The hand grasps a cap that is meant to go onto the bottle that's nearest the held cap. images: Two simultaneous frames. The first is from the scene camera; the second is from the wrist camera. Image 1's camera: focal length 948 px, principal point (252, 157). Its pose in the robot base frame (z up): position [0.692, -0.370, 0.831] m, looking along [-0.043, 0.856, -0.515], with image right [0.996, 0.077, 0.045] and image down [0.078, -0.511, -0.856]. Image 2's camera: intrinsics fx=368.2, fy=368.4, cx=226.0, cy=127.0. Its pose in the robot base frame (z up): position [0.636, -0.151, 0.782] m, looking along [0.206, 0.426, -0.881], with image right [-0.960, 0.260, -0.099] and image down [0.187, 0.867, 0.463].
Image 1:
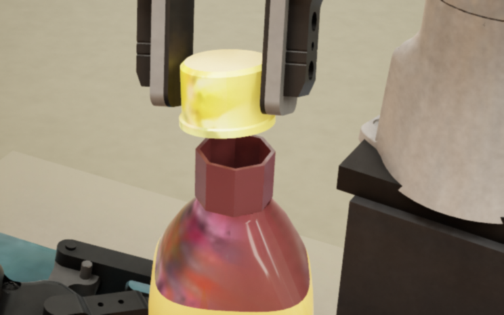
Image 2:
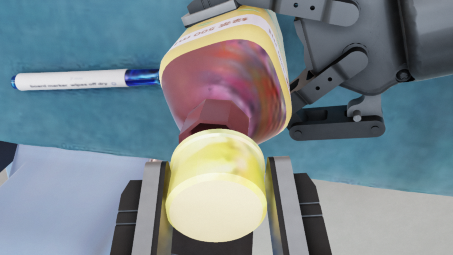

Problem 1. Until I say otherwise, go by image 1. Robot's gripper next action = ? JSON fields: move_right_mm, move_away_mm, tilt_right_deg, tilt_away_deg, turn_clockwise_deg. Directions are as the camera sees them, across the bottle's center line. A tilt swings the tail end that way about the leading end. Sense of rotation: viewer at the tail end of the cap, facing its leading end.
{"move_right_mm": 3.1, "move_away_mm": -0.9, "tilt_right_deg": 4, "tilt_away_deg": -9, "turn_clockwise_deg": 0}
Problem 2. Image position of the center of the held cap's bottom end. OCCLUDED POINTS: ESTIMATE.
(227, 123)
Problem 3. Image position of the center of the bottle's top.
(235, 149)
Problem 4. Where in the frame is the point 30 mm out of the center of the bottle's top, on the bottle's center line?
(238, 72)
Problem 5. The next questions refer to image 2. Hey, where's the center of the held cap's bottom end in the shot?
(217, 165)
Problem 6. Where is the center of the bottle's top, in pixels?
(212, 151)
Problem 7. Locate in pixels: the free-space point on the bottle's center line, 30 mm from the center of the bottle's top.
(199, 201)
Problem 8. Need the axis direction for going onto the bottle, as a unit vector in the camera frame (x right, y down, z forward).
[0.10, -0.46, 0.88]
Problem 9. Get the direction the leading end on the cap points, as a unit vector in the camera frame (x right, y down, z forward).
[-0.02, -0.56, 0.83]
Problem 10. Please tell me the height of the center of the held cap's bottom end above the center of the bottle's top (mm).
9.9
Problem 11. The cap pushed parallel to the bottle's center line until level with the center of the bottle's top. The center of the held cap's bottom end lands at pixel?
(220, 151)
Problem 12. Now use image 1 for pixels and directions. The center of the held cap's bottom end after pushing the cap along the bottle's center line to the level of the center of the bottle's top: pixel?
(226, 148)
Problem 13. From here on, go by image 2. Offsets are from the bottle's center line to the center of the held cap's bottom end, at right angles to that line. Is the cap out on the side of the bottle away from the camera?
No
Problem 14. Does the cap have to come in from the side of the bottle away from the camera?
No
